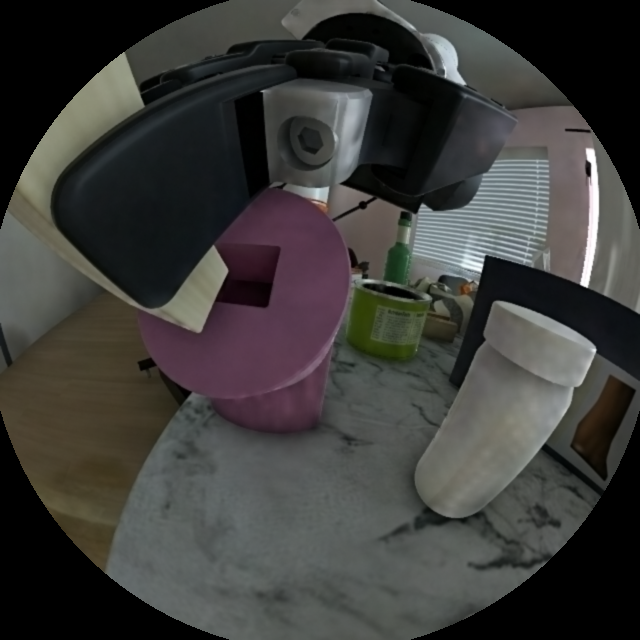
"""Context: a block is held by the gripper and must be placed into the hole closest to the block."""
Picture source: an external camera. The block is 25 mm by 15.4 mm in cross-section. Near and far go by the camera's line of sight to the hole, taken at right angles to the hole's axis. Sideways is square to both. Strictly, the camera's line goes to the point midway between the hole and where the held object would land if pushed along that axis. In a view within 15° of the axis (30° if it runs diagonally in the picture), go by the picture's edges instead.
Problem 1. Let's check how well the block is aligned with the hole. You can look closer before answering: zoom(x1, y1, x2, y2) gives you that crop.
zoom(60, 170, 330, 440)
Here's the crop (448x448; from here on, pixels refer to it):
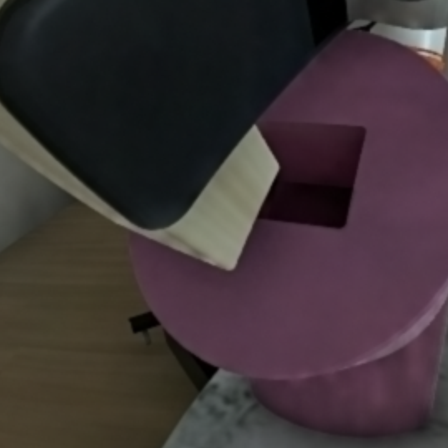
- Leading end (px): [188, 195]
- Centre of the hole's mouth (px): [278, 167]
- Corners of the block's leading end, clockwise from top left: [159, 136], [283, 166], [235, 274], [114, 222]
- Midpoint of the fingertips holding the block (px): [17, 119]
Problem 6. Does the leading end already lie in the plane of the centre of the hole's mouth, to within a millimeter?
No
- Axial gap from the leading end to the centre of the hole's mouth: 14.3 mm
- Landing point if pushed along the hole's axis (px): [232, 226]
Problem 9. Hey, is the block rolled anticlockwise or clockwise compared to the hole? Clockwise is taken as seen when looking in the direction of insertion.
Clockwise
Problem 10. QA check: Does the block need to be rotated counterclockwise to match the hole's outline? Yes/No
Yes
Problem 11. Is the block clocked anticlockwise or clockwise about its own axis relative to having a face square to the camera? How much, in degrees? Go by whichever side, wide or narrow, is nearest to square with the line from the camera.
Anticlockwise, 17°
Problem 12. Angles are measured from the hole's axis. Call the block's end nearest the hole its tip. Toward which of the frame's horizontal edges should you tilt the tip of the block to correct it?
Toward the top edge
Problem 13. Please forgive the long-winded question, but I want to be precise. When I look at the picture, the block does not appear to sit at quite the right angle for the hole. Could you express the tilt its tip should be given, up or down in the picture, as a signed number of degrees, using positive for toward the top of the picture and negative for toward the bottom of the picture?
+4°
